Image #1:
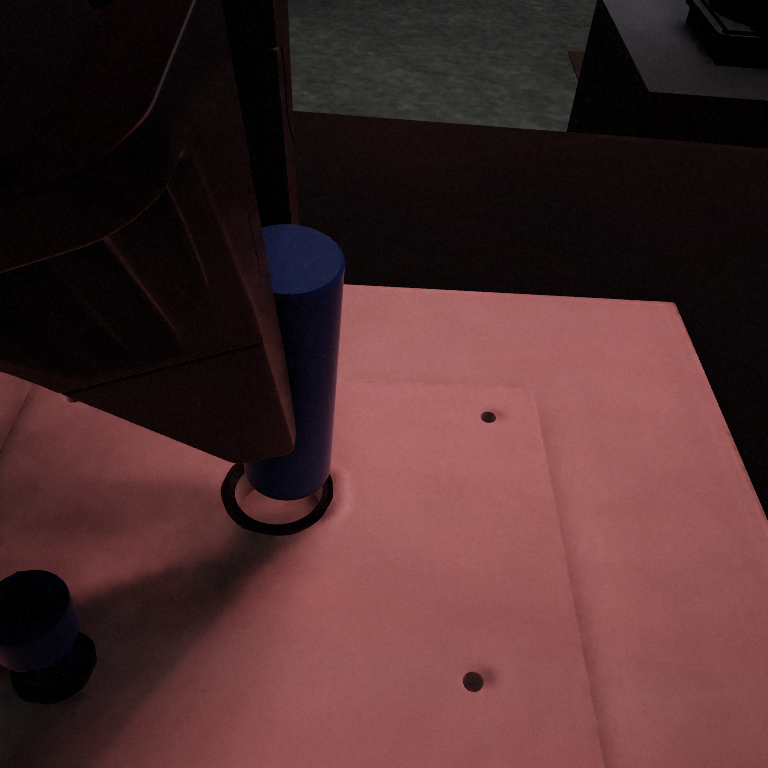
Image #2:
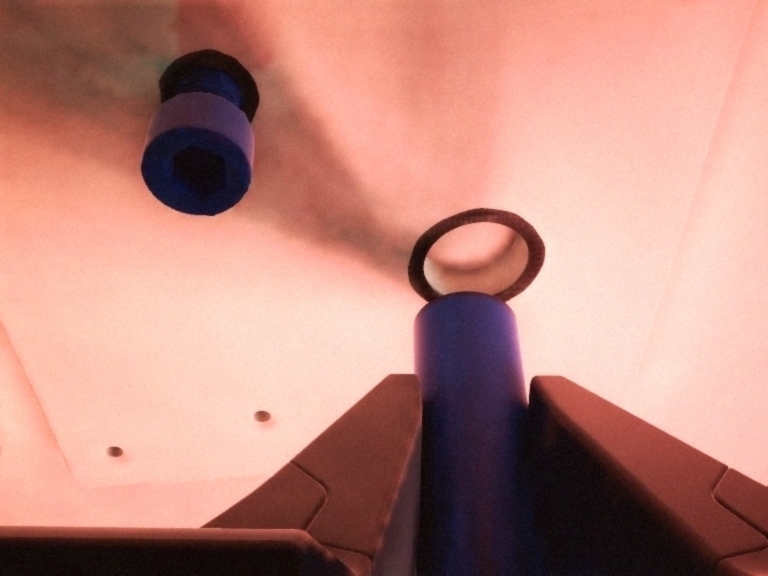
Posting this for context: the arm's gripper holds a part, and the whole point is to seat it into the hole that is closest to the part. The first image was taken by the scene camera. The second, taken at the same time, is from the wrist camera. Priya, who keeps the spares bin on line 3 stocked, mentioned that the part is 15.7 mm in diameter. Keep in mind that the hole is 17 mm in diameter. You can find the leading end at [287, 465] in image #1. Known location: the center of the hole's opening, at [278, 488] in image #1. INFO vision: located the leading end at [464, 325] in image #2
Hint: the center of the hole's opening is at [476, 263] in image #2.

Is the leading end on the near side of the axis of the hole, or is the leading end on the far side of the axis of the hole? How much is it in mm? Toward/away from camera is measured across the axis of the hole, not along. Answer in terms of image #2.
1.5 mm to the far side
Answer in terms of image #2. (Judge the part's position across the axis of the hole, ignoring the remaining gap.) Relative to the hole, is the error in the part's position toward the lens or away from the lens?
Away from the lens
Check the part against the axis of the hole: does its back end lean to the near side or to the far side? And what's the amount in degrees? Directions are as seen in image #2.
1° to the far side
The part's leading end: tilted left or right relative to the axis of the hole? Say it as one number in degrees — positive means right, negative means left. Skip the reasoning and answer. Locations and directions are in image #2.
6
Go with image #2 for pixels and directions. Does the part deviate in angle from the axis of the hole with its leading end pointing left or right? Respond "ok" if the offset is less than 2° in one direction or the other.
Right
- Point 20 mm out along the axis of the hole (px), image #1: [275, 418]
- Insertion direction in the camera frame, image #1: [-0.06, 0.73, 0.68]
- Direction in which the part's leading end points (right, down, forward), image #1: [-0.09, 0.66, 0.75]
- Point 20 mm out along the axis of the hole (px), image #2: [499, 356]
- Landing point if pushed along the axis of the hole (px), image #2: [454, 275]
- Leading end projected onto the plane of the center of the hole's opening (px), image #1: [289, 503]
